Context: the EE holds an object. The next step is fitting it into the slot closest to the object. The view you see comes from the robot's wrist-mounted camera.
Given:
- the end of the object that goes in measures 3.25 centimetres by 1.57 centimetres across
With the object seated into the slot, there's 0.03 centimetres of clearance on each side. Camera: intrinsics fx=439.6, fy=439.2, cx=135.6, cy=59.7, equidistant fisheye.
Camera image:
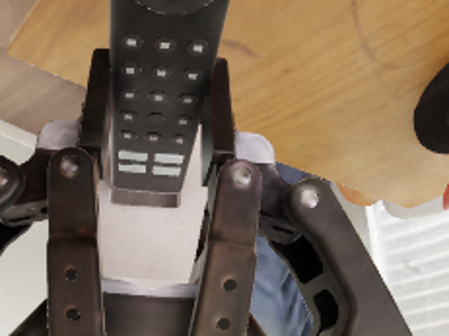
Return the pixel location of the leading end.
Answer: (147, 179)

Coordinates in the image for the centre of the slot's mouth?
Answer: (145, 189)

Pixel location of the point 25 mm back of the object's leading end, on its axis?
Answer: (151, 151)

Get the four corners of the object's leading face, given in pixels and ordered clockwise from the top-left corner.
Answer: (117, 163), (179, 168), (178, 196), (114, 191)

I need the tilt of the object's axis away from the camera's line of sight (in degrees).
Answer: 29

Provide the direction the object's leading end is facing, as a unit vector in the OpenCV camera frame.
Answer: [-0.04, 0.69, 0.72]

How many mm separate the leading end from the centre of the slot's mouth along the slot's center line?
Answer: Can't tell exactly at this size: probably 0 to 8 mm. A closer look would settle it.

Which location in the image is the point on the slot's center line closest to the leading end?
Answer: (146, 188)

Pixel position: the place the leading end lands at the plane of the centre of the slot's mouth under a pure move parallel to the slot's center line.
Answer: (147, 181)

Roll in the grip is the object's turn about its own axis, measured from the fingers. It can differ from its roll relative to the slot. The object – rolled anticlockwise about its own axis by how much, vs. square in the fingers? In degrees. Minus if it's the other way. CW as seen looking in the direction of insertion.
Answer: 0

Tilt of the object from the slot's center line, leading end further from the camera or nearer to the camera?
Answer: nearer

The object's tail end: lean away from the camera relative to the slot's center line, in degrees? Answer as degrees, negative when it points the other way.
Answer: 7

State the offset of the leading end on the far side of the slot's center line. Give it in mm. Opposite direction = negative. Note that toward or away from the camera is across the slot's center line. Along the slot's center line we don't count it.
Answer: 4.5
